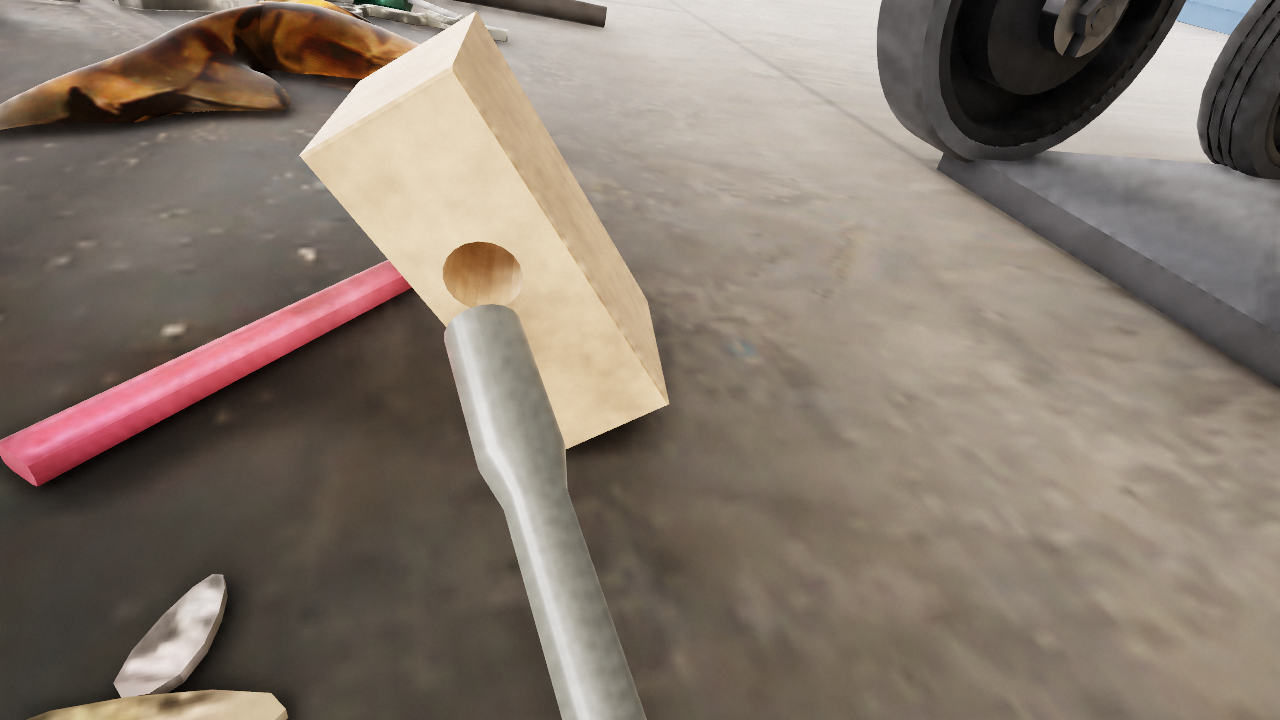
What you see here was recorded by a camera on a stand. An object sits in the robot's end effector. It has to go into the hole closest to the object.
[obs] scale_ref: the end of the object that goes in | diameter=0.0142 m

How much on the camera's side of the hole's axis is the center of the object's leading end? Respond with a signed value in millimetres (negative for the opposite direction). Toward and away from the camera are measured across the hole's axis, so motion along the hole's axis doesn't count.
2.2
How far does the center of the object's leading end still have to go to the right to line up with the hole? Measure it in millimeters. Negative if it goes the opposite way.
-1.6
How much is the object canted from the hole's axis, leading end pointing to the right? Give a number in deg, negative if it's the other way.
-19
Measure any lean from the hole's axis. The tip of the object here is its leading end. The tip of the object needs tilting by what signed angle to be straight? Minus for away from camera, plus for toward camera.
-11°
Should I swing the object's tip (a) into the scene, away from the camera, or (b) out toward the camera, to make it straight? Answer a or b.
a
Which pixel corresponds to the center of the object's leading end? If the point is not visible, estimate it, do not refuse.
(483, 331)
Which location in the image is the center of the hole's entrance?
(483, 276)
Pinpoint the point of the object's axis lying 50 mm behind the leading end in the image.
(562, 584)
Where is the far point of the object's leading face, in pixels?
(477, 357)
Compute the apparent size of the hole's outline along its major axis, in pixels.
80 px
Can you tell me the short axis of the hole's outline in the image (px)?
67 px
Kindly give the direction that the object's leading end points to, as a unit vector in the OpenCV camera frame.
[-0.36, -0.75, 0.56]
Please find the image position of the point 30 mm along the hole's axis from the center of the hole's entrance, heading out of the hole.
(470, 362)
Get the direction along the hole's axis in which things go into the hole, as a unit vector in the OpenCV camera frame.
[-0.11, -0.61, 0.79]
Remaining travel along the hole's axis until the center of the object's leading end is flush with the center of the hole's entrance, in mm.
23.2 mm
